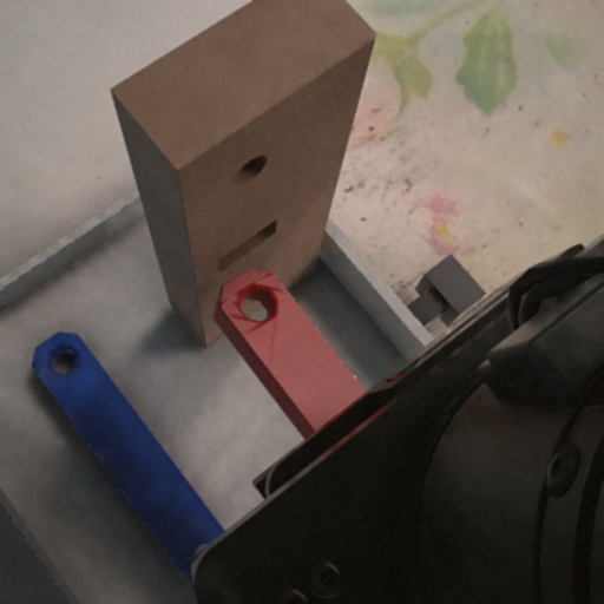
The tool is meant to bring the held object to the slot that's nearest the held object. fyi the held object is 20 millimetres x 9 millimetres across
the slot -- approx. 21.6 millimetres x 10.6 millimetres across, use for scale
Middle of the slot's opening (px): (247, 246)
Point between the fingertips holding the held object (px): (393, 495)
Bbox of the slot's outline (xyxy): [217, 218, 277, 273]
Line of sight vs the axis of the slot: 74 degrees
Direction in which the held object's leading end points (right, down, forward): [-0.61, -0.78, 0.16]
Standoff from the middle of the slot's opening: 7.1 mm
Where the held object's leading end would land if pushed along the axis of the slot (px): (218, 264)
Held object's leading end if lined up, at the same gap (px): (262, 264)
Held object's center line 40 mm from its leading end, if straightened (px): (321, 391)
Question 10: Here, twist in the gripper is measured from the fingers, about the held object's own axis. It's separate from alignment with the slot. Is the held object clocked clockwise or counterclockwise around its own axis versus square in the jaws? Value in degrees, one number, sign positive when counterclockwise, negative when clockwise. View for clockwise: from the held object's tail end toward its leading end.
-15
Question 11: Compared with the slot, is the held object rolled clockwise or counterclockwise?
Clockwise
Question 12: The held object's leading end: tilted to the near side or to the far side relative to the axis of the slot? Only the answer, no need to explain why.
Near side
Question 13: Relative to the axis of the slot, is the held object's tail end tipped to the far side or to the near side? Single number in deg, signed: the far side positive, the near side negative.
2
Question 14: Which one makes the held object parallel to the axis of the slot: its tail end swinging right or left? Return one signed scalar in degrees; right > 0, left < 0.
1
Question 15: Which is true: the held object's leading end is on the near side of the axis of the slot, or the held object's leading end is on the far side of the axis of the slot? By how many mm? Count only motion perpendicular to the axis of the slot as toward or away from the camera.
Near side, 5.0 mm
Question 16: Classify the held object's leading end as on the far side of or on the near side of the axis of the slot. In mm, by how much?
Near side, 5.0 mm
